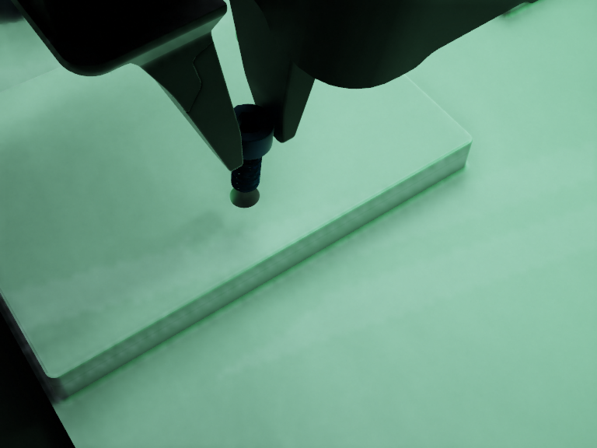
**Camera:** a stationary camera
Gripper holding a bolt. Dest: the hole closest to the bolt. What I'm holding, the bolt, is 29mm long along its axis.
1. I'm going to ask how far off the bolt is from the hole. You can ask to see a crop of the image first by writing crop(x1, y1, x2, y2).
crop(180, 100, 350, 270)
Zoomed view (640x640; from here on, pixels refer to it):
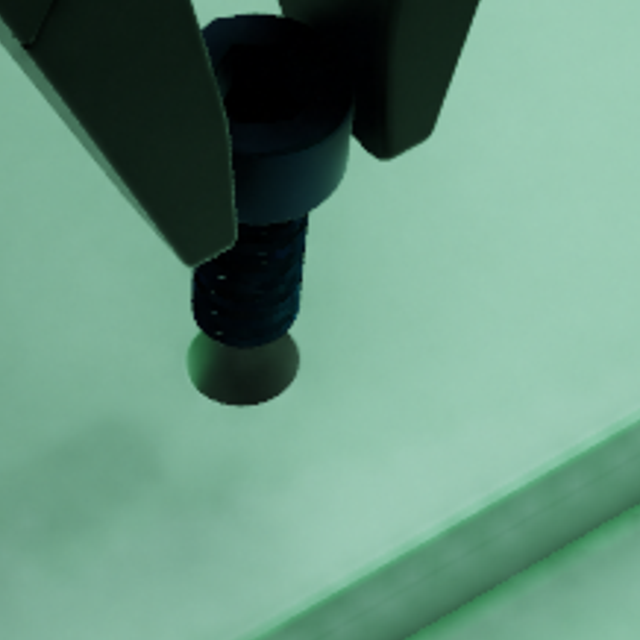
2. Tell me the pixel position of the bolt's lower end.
[245, 307]
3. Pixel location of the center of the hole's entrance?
[242, 360]
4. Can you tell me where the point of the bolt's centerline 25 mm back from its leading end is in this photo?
[257, 108]
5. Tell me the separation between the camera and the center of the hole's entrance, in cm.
24.5 cm
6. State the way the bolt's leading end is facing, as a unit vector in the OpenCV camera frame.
[-0.09, 0.51, 0.86]
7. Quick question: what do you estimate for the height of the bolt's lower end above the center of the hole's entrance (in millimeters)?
12.2 mm
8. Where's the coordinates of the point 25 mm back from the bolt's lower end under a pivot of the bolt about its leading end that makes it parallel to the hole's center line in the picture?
[233, 85]
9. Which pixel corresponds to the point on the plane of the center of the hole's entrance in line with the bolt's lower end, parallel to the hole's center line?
[250, 401]
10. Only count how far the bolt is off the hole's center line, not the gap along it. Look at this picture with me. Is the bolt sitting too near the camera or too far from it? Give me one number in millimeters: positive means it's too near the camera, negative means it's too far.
+4.2 mm
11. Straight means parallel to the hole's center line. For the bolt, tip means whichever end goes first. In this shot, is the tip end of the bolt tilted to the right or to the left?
It's tilted to the left.
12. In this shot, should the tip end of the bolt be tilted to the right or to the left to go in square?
It should be tilted to the right.
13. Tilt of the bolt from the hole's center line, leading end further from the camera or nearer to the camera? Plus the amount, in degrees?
further, 5 degrees
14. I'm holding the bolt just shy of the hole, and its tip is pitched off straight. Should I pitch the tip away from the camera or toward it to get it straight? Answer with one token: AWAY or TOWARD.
TOWARD
